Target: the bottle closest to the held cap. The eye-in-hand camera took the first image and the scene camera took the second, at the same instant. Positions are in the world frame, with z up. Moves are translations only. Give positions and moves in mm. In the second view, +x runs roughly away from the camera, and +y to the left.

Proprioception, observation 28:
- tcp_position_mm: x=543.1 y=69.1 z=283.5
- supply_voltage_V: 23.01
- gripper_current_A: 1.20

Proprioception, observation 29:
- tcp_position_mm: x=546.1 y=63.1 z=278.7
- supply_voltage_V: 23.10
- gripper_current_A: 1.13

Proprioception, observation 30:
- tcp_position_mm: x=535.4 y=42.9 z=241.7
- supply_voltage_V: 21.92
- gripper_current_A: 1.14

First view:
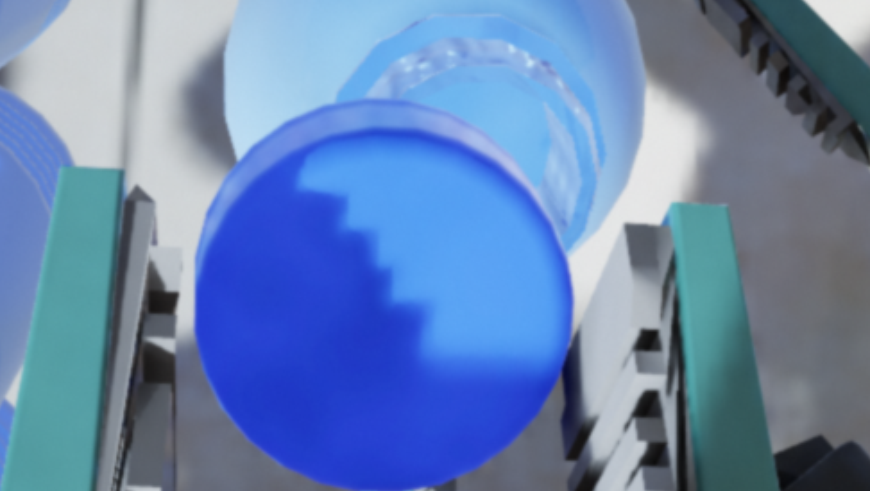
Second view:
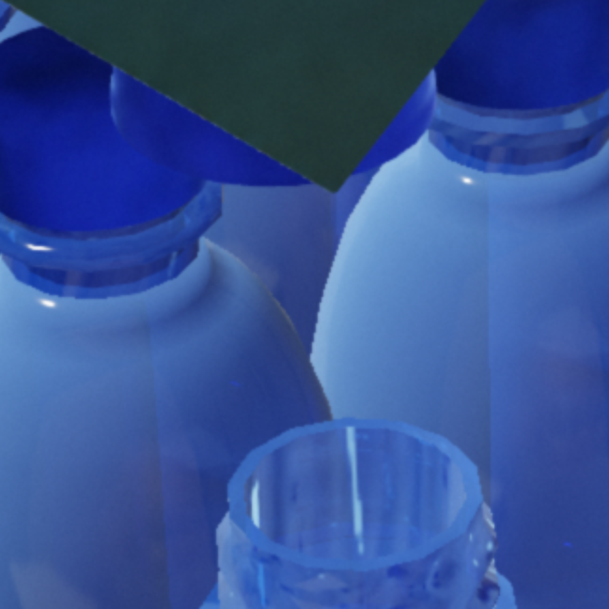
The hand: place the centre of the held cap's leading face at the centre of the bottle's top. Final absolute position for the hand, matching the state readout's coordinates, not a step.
x=525.3 y=36.8 z=205.3
